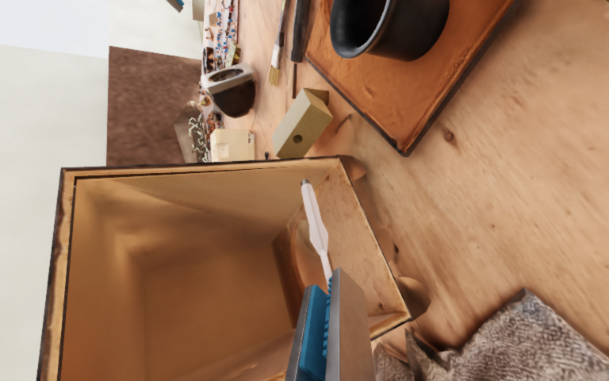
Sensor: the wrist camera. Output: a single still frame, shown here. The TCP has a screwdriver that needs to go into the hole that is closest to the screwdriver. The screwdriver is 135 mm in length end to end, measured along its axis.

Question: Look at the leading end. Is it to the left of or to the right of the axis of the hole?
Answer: Left
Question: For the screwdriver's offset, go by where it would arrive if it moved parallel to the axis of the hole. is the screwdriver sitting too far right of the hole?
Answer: no
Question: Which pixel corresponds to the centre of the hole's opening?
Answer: (297, 139)
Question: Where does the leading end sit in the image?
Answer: (305, 182)
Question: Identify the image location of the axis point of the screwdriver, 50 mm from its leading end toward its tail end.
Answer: (315, 223)
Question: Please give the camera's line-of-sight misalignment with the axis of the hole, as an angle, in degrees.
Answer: 32°
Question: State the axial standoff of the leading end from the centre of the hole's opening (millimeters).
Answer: 74.0 mm
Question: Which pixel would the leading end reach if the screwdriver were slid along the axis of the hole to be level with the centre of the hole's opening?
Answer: (292, 140)
